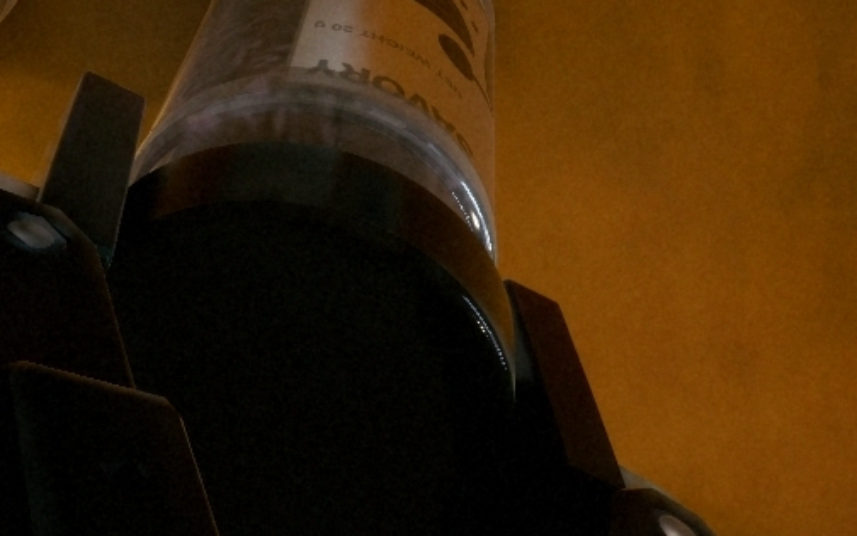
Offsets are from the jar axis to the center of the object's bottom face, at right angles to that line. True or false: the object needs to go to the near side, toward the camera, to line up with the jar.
False

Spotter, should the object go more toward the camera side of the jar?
No

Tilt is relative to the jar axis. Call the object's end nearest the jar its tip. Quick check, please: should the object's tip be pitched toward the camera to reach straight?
No

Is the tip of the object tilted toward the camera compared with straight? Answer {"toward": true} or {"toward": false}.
{"toward": true}

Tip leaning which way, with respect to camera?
Toward the camera.
